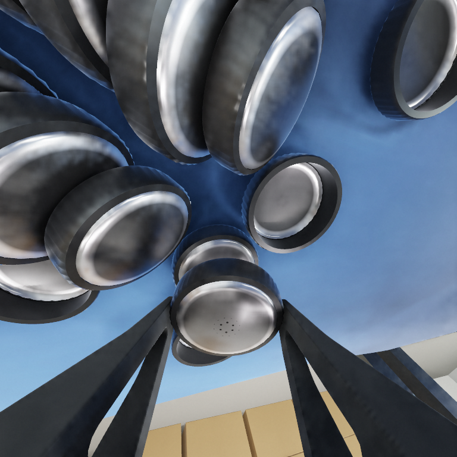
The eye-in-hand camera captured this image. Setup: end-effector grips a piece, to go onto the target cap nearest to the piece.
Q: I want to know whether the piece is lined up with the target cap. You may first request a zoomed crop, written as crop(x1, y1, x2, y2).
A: crop(130, 210, 280, 360)
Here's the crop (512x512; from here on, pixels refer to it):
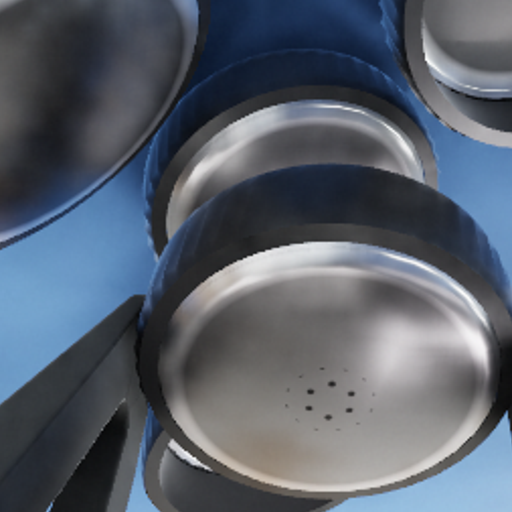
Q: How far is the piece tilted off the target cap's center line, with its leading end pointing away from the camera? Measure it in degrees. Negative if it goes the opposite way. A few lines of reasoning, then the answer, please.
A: Leading end at [330, 311]
10 mm back along its center line: [330, 362]
If it were straight, that would be at [346, 363]
The difference has a component of 4.7 px closer to the camera
At about 4.38 px/mm, that's 4.7 / 4.38 = 1.1 mm
Its tail end leans asin(1.1 / 10) = 6° that way, so its leading end points farther from the camera
Final answer: 6
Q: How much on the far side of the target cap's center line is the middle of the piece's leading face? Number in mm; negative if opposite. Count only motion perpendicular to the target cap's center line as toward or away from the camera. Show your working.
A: Leading end at [330, 311], target cap at [305, 226]
Gap along the axis ≈ 17.2 mm
Pushed straight on, it lands at [308, 238]
Its miss has a component of 12.9 px farther from the camera
Scale that way ≈ 4.09 px/mm
Offset = 12.9 / 4.09 = 3.2 mm
Final answer: 3.2
